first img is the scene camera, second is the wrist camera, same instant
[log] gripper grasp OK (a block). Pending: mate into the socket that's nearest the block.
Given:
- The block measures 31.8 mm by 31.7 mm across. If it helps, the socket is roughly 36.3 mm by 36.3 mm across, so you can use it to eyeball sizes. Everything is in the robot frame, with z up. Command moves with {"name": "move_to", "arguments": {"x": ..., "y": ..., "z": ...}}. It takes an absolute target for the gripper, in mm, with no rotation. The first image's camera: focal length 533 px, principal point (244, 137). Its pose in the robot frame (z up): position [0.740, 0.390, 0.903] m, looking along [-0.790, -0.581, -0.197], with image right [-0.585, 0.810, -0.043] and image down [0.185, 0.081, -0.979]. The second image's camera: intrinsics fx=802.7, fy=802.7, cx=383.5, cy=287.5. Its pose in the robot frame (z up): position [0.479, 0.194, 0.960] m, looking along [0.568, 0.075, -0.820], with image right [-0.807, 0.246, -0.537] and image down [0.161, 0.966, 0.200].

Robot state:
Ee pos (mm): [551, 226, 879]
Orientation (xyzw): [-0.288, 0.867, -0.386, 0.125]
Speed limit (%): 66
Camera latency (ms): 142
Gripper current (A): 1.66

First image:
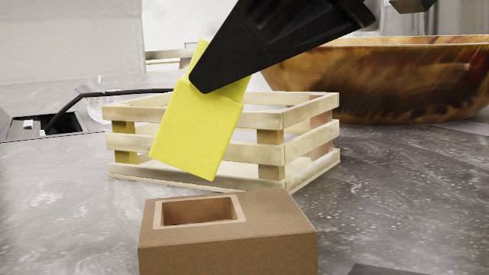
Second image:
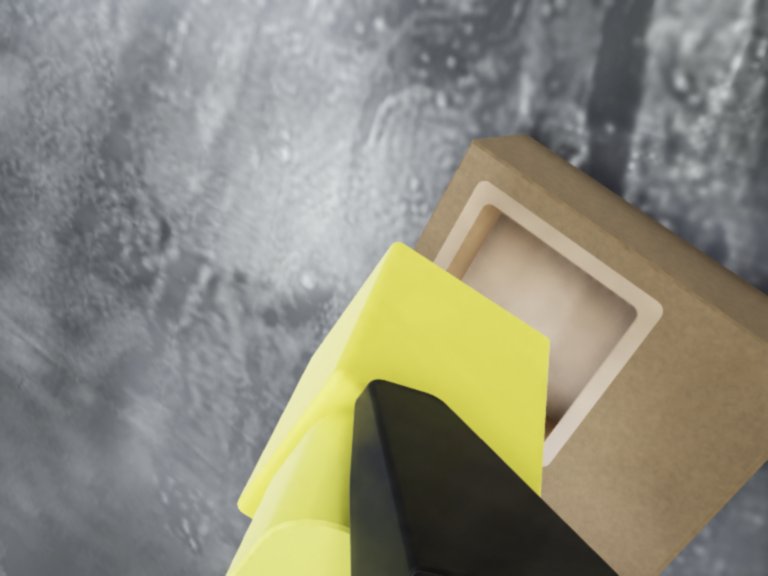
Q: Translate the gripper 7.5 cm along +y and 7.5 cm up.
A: {"name": "move_to", "arguments": {"x": 551, "y": 301, "z": 954}}
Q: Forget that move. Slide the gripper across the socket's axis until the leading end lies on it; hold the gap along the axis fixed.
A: {"name": "move_to", "arguments": {"x": 546, "y": 229, "z": 879}}
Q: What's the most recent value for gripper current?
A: 1.66 A
